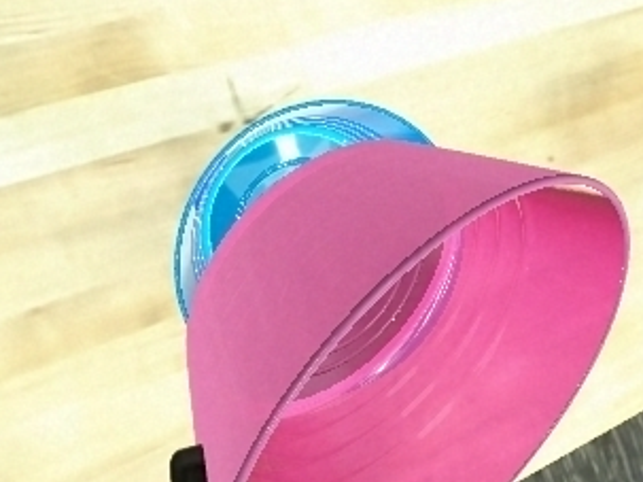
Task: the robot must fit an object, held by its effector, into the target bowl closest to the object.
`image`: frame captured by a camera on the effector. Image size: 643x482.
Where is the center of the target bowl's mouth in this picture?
x=332, y=254
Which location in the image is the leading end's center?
x=339, y=284
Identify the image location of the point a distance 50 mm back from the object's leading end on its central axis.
x=467, y=419
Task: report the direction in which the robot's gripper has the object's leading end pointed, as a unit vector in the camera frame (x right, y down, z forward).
[-0.53, -0.38, 0.76]
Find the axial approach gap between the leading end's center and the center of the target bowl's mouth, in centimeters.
4.4 cm
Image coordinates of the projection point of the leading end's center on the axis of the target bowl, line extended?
x=382, y=303
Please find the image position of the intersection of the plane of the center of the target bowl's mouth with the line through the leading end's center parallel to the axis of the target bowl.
x=296, y=238
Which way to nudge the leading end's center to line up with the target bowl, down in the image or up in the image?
down
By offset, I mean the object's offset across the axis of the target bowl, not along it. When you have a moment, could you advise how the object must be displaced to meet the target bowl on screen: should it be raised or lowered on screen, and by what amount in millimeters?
Lowered, 8 mm
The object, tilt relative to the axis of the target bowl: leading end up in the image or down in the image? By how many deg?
up, 16 degrees
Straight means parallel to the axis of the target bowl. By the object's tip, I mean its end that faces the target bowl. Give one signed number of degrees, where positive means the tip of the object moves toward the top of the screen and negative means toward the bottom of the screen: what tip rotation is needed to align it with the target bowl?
-16
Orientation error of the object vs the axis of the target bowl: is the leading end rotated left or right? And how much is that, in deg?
left, 15 degrees
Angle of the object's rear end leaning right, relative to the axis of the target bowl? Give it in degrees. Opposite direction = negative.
15
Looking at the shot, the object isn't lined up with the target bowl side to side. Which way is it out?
Left
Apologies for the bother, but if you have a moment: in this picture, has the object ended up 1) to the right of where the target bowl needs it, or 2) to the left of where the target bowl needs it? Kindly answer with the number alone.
2
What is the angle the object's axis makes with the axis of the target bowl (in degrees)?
22 degrees
